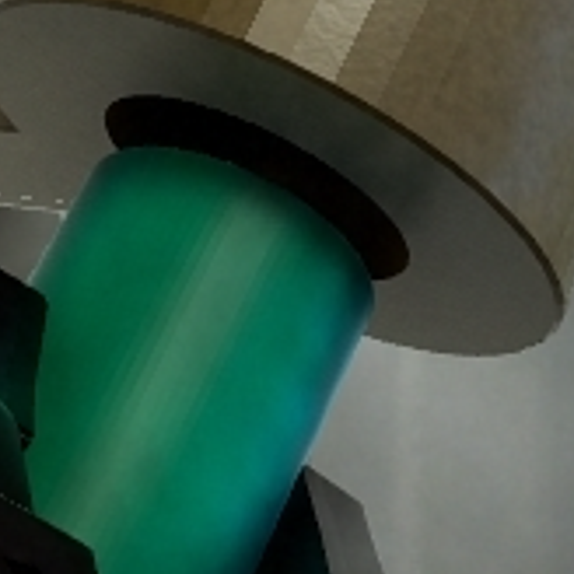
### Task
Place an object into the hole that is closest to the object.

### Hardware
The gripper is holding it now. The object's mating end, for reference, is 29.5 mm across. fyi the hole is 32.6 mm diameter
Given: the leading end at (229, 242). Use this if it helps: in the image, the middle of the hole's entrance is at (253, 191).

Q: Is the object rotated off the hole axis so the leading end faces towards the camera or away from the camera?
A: Away
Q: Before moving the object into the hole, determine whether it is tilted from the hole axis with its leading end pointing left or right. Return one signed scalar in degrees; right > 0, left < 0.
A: 0
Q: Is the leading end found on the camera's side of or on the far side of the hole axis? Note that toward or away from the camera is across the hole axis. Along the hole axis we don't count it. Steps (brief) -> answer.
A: Leading end at (229, 242), hole at (253, 191)
Gap along the axis ≈ 6.9 mm
Pushed straight in, it lands at (261, 179)
Its miss has a component of 13.5 px towards the camera
Scale that way ≈ 3.48 px/mm
Offset = 13.5 / 3.48 = 3.9 mm
Answer: Camera's side
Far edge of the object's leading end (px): (199, 301)
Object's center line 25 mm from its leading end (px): (113, 475)
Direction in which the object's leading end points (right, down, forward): [0.42, -0.72, 0.55]
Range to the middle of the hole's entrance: 19.0 cm
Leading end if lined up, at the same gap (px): (222, 252)
